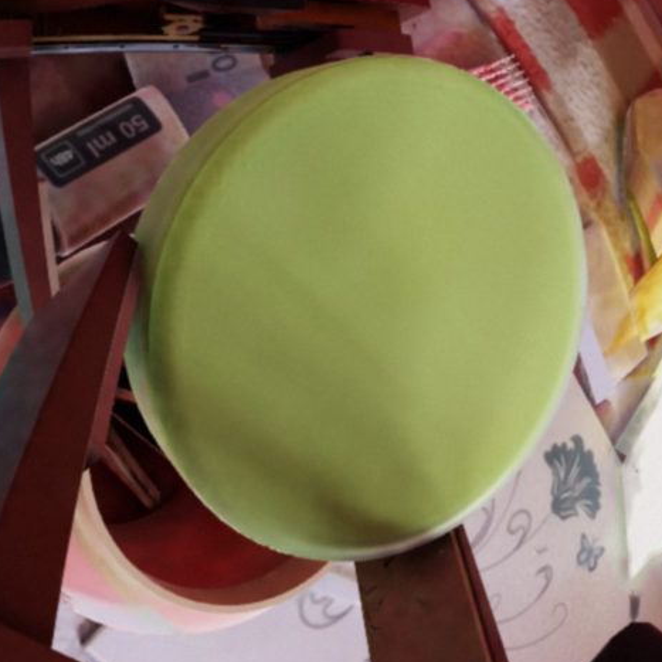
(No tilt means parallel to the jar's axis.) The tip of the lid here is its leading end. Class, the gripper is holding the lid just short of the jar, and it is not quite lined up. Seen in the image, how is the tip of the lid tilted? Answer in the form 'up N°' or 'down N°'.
up 16°

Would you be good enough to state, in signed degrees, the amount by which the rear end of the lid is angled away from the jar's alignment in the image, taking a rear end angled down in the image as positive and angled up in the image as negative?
+16°

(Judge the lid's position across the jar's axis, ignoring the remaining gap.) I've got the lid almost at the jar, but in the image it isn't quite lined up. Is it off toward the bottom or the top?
top

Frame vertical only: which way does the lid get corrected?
Toward the bottom

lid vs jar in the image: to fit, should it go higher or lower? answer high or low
low

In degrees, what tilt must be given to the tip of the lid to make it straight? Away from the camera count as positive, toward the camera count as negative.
-3°

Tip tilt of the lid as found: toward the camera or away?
As found, the tip is tilted 3° away from the camera.

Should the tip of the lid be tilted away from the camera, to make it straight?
No
